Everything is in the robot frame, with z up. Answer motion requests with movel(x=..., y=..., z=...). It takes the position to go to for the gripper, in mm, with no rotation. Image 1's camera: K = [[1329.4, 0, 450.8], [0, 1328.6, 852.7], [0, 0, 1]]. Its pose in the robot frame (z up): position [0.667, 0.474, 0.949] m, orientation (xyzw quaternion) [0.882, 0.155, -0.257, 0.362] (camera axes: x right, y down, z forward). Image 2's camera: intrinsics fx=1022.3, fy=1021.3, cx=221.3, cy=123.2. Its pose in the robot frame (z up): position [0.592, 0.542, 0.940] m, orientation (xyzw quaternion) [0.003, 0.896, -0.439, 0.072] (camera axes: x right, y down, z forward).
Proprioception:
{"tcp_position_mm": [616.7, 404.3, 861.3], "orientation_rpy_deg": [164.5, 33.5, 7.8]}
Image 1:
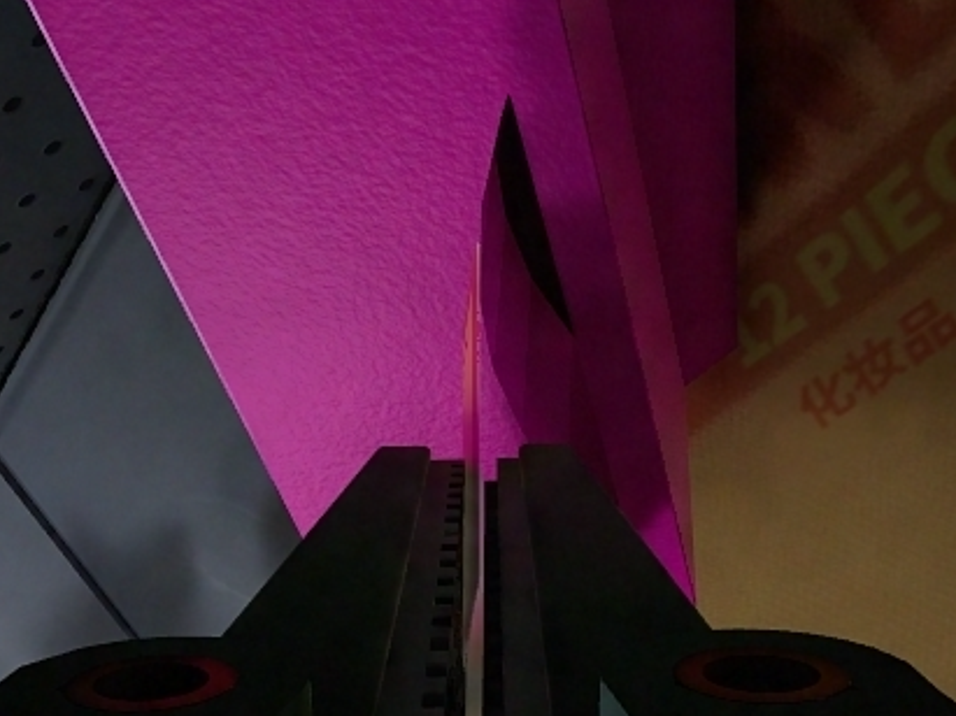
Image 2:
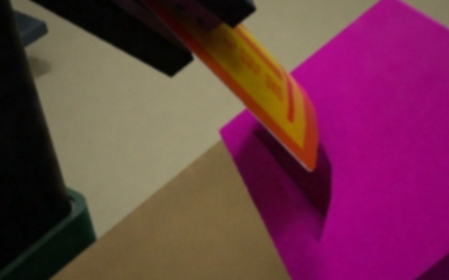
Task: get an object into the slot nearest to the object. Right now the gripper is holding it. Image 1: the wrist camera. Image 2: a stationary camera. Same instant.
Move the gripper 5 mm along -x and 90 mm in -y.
movel(x=611.7, y=314.3, z=861.3)

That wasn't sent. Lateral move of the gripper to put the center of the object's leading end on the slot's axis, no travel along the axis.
movel(x=618.2, y=413.9, z=862.0)
